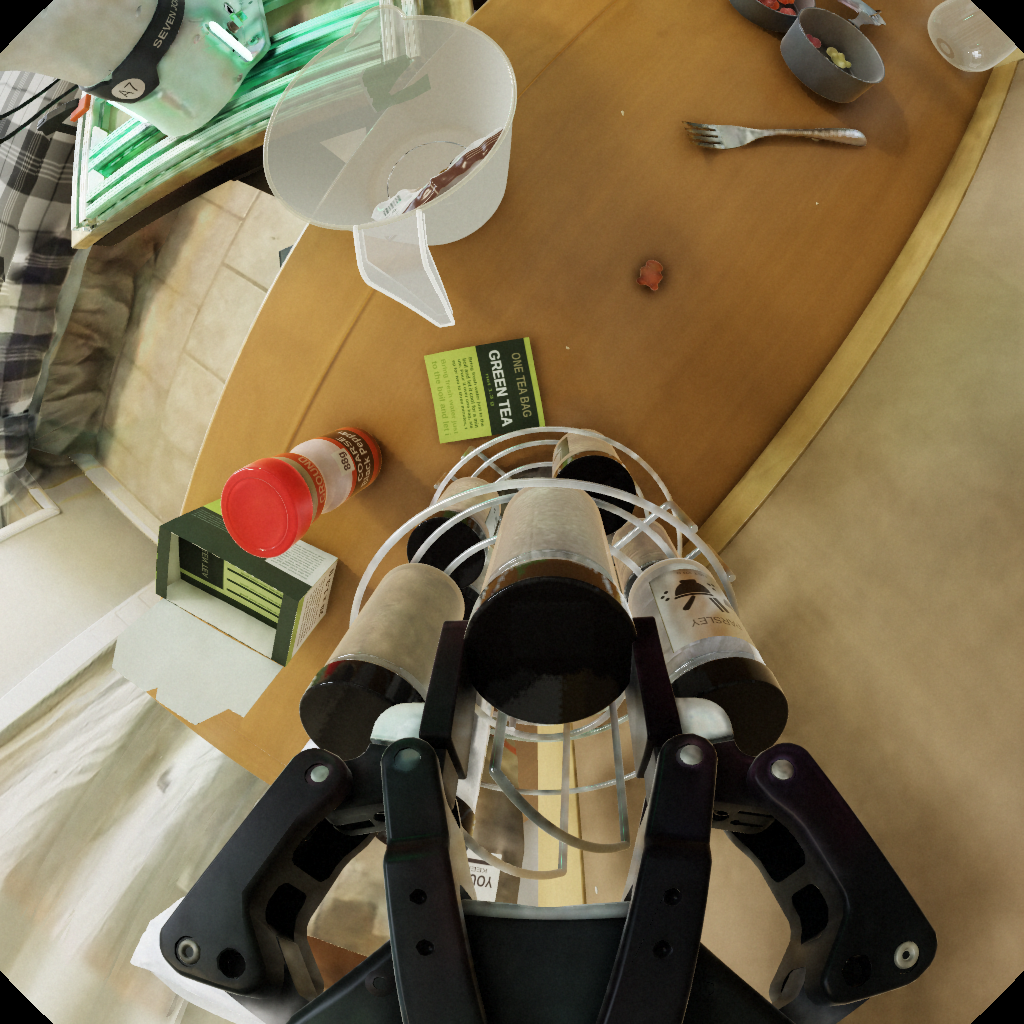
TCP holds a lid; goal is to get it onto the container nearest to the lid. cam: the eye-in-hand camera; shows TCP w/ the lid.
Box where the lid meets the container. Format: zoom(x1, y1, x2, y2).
zoom(430, 520, 680, 770)
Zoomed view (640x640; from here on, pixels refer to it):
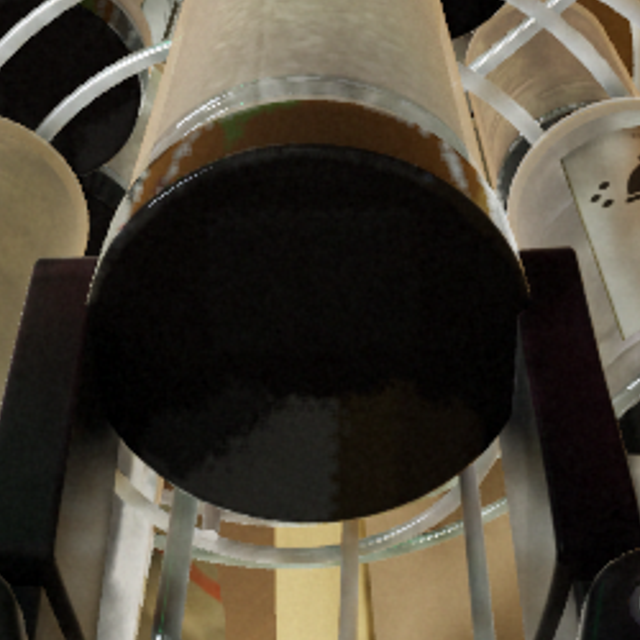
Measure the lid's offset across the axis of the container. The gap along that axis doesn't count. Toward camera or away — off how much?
0.9 mm toward the camera.
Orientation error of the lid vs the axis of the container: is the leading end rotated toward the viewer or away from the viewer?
Away
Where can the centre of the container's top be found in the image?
[308, 250]
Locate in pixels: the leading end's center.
[309, 293]
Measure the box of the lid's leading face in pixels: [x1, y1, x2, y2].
[101, 98, 517, 459]
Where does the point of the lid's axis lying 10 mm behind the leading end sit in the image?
[309, 343]
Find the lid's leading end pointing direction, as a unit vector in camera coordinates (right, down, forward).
[0.08, -0.26, 0.96]
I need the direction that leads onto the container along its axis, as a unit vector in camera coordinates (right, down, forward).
[0.09, -0.33, 0.94]
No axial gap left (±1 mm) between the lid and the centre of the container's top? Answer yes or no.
No
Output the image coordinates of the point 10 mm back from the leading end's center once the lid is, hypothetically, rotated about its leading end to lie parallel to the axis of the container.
[307, 350]
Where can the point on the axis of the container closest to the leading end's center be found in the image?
[306, 300]
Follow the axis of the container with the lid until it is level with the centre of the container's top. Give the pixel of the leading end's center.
[310, 244]
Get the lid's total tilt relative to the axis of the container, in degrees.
5
